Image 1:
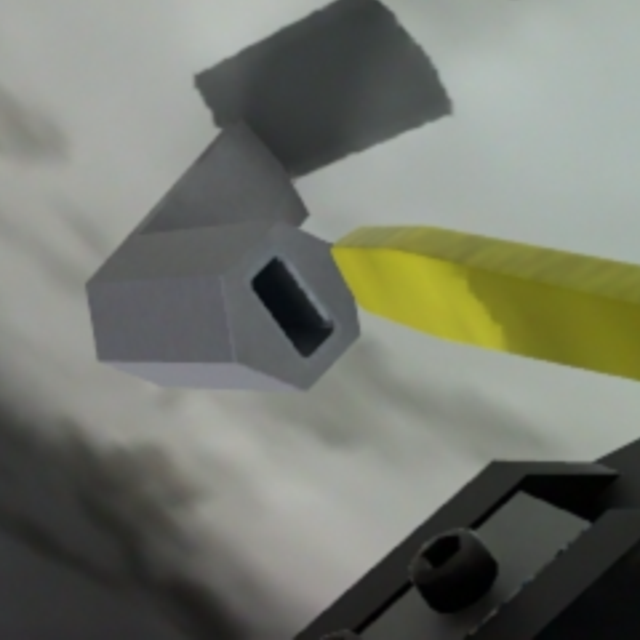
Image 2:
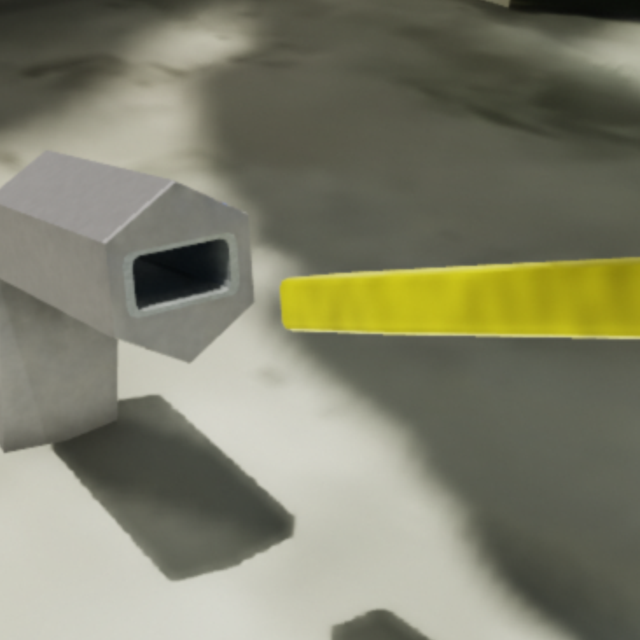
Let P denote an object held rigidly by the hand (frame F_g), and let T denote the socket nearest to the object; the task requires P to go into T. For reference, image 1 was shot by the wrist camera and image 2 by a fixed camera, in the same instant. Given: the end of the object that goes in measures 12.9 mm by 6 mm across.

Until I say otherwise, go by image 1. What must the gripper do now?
Swing the object's back end 7 deg toward the top of the picture and 10 deg further from the camera, pivoting on its leading end. Twist it 7 deg anticlockwise, as seen from its back end. Shift the object 5 mm toward the bottom of the picture and 3 mm further from the camera. Then push it straight in.
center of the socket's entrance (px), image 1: (293, 305)
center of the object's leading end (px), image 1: (360, 267)
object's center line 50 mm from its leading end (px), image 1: (569, 311)
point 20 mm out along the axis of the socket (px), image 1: (377, 302)
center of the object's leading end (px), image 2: (312, 301)
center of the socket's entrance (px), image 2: (183, 274)
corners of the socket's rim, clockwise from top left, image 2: (131, 257), (227, 237), (232, 290), (136, 313)
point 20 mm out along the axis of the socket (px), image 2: (267, 306)
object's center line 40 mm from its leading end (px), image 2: (573, 296)
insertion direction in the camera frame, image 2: [-0.52, -0.17, 0.84]
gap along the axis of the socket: 21 mm
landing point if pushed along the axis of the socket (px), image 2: (219, 269)
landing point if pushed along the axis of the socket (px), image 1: (273, 273)
